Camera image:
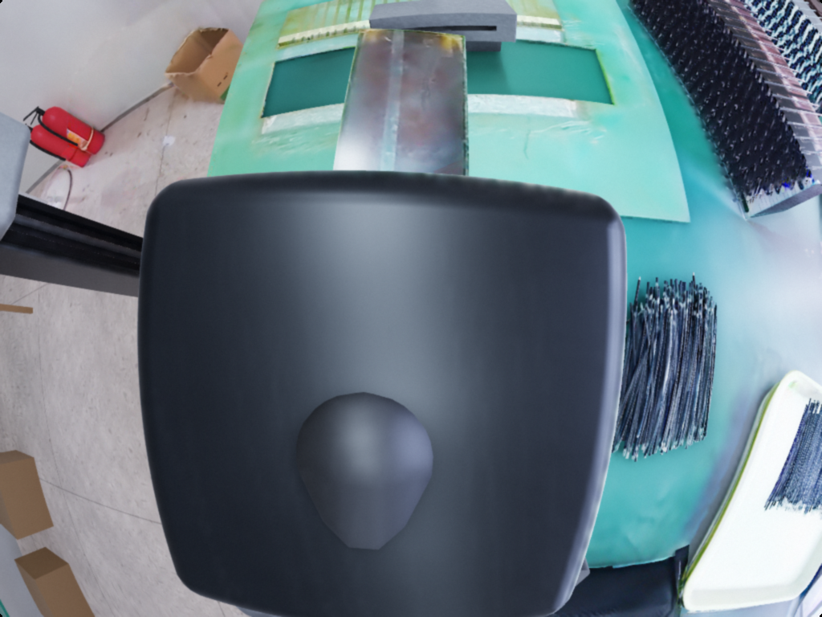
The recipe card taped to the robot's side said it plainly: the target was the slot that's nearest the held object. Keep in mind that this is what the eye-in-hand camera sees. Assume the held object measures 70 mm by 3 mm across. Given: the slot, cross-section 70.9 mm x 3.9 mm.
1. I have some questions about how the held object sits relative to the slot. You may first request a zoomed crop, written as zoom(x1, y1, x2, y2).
zoom(270, 0, 550, 280)
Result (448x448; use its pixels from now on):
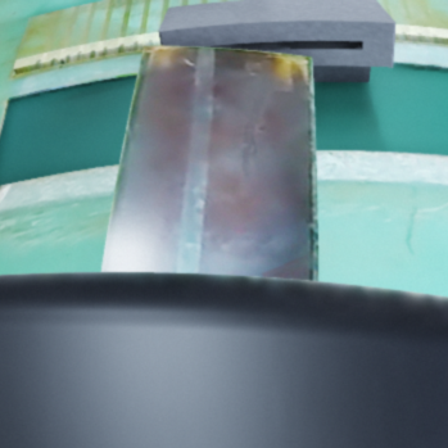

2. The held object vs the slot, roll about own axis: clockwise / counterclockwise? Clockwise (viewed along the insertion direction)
clockwise

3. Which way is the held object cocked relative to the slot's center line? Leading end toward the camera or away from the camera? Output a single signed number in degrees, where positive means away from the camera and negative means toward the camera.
-20

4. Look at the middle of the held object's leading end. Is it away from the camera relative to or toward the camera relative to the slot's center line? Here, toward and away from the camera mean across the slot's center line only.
away

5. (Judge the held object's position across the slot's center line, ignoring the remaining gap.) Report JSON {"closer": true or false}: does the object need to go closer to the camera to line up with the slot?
{"closer": true}
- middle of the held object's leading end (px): [228, 50]
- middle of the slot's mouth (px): [278, 45]
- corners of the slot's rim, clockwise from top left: [192, 47], [362, 41], [362, 49], [193, 55]
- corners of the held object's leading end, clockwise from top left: [144, 44], [312, 57], [311, 62], [144, 50]
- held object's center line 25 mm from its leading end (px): [225, 87]
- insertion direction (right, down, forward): [0.02, -0.89, 0.45]
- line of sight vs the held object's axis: 39 deg
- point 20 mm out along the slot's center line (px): [281, 60]
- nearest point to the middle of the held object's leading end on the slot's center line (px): [278, 46]
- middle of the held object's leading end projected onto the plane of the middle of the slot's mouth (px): [228, 50]
